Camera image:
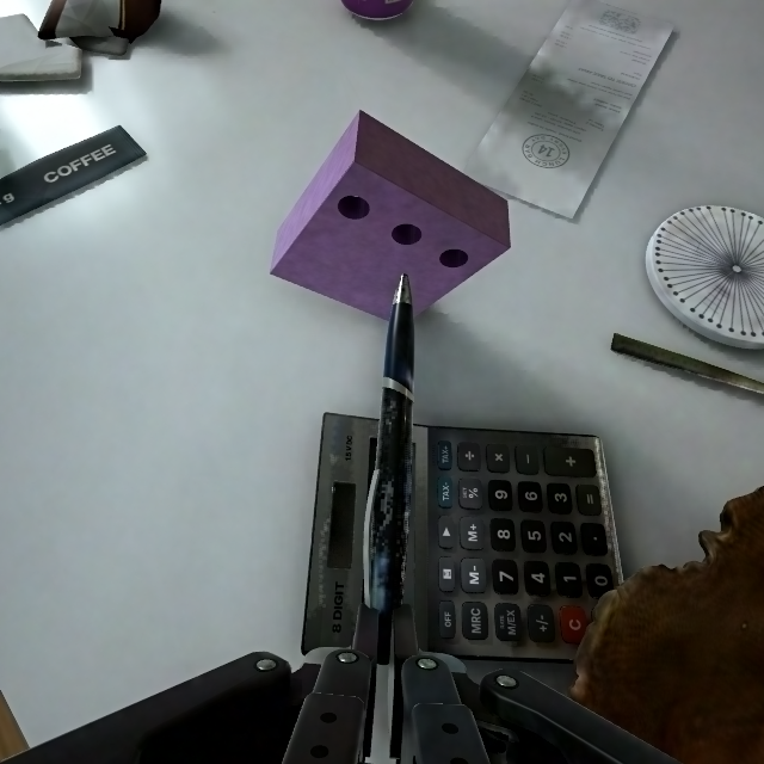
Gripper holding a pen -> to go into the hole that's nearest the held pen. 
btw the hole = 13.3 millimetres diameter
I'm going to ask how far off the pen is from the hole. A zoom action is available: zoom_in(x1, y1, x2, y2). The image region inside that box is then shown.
zoom_in(310, 140, 510, 340)
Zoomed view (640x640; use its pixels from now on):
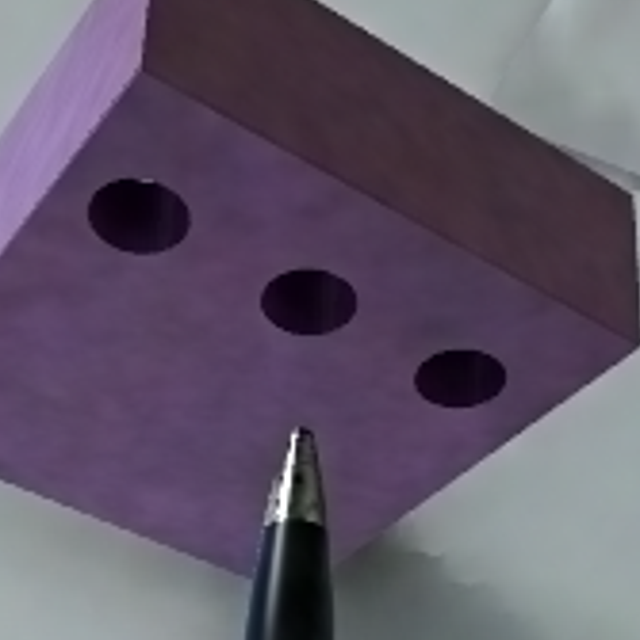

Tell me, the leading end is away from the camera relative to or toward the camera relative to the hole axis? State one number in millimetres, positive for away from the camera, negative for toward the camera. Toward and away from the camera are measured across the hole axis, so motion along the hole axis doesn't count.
-6.2

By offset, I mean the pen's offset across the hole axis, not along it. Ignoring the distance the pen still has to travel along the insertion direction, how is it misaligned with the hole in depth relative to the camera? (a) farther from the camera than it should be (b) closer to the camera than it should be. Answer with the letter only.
b

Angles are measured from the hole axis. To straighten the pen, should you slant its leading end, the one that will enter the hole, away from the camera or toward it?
away

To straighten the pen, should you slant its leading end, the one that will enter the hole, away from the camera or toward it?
away

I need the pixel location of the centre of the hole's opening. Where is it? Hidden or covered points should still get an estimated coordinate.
(308, 303)

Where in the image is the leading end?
(301, 434)

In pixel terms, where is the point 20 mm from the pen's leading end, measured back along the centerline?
(293, 575)

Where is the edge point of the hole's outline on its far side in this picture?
(307, 335)

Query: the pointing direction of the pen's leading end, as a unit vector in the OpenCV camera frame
[0.06, -0.94, 0.33]

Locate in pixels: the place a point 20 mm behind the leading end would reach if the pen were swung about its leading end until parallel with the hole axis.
(294, 568)

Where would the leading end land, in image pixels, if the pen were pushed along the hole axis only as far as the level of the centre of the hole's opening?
(308, 271)
